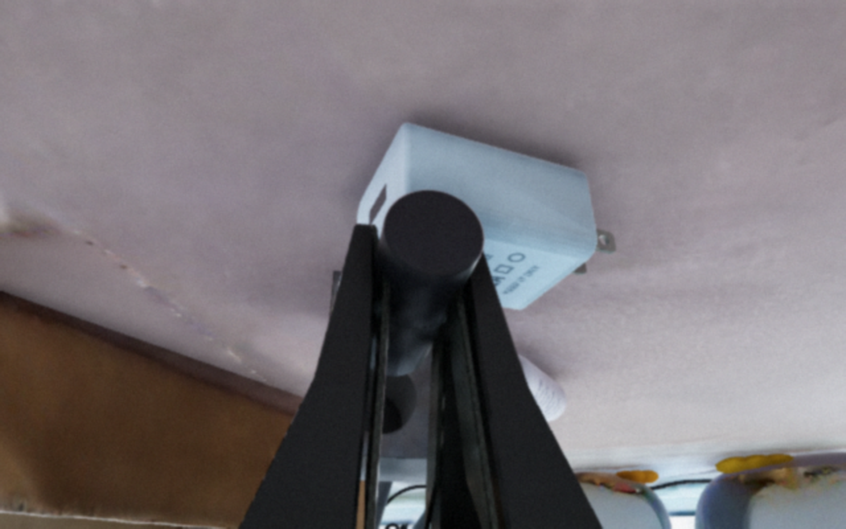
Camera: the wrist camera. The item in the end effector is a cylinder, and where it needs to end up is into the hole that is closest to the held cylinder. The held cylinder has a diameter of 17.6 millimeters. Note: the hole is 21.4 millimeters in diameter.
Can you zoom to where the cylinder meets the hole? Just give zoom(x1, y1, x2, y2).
zoom(210, 140, 520, 450)
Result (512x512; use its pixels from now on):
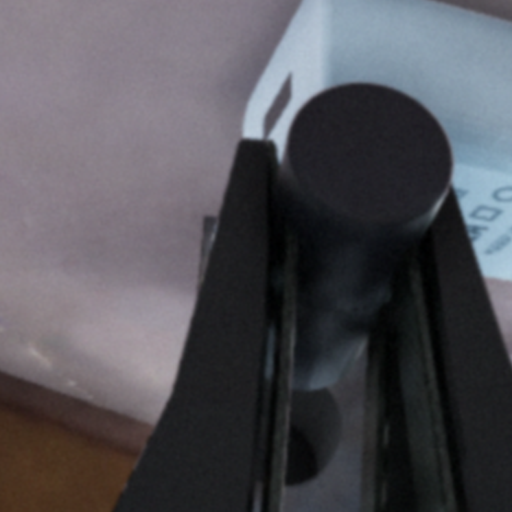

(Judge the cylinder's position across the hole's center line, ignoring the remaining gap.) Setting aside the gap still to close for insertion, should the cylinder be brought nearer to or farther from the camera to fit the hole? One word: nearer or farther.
nearer

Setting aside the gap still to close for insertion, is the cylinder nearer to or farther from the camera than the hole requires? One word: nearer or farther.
farther

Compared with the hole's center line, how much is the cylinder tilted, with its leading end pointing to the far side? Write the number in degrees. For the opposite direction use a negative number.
-1

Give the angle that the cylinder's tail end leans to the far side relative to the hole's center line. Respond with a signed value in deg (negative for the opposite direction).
1
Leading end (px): (302, 334)
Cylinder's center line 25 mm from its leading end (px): (330, 259)
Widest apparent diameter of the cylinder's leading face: 120 px
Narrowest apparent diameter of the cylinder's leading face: 111 px
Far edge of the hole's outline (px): (302, 370)
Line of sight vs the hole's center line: 18°
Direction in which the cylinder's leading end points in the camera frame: [-0.19, 0.49, 0.85]
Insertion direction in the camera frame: [-0.18, 0.48, 0.86]
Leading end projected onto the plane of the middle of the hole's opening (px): (276, 406)
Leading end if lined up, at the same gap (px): (309, 355)
